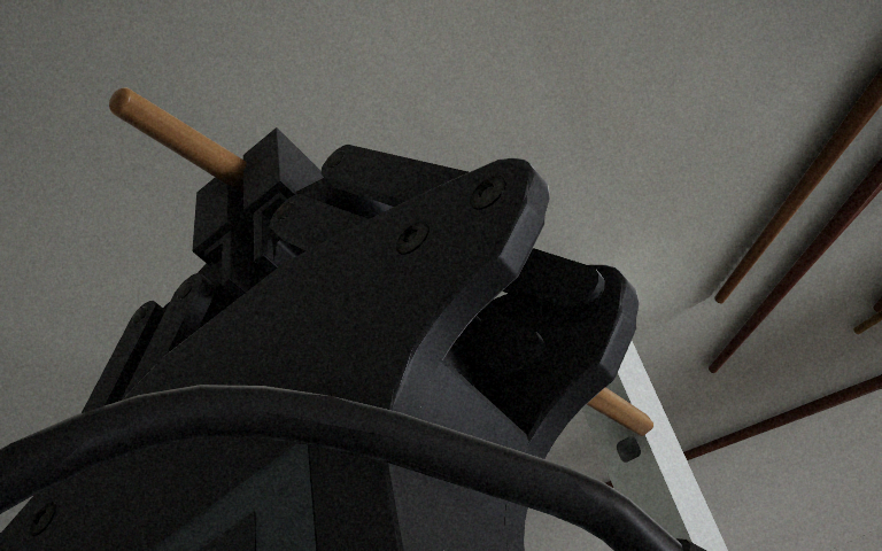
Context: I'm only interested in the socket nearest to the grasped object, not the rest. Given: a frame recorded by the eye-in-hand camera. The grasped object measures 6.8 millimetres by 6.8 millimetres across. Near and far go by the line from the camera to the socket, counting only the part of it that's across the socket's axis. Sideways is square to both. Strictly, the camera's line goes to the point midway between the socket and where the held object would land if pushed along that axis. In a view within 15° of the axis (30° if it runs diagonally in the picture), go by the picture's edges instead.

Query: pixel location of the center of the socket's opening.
(628, 449)
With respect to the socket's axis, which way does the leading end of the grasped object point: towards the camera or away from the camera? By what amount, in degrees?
1° away
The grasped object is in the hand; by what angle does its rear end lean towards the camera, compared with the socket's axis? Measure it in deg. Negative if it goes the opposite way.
1
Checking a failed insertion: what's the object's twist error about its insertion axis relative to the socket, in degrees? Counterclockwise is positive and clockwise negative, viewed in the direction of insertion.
13°
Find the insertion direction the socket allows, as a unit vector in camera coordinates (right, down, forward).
[0.51, 0.34, 0.79]
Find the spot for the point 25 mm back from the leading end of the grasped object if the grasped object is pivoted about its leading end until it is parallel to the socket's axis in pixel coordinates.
(616, 408)
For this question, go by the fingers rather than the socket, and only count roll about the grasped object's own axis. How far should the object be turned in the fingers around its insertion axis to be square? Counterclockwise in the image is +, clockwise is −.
-6°
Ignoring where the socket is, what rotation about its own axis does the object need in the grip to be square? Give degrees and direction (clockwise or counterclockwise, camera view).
6° clockwise
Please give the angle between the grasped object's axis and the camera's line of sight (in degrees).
22
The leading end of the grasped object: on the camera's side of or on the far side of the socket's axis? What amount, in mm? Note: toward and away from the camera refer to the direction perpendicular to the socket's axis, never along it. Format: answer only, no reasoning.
2.0 mm to the camera's side
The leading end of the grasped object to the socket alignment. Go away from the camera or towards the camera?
away
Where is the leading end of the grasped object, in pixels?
(643, 425)
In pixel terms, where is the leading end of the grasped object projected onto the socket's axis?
(624, 447)
